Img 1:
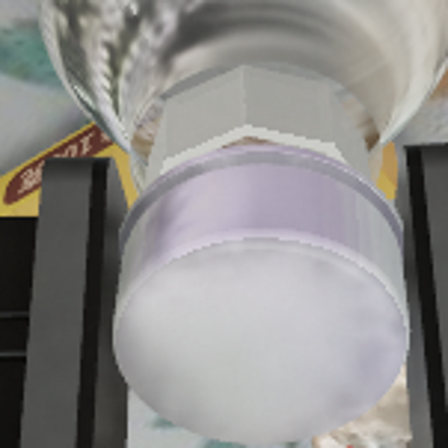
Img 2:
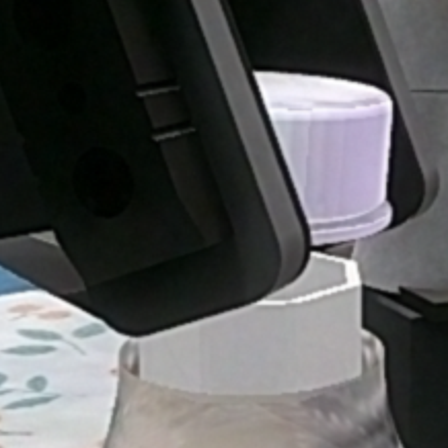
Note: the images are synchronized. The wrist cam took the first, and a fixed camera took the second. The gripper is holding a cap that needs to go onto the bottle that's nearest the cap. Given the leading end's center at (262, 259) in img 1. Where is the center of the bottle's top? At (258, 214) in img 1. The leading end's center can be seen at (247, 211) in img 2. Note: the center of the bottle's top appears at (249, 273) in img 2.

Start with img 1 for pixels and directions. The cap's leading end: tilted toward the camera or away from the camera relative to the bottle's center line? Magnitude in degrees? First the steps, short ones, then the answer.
If it were straight, the cap would be seen about 45° from end-on
It's seen about 42° from end-on
Its tail end leans 45 - 42 = 3° toward the camera, so its leading end points away from the camera
Final answer: Away, 3 deg
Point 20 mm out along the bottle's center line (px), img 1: (261, 349)
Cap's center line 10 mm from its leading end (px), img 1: (262, 324)
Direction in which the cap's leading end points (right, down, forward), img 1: [-0.03, -0.60, 0.80]
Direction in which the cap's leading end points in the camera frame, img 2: [-0.05, 0.98, 0.18]
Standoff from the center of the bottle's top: 7.1 mm
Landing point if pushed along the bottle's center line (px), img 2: (248, 273)
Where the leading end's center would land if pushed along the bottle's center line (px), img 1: (261, 214)
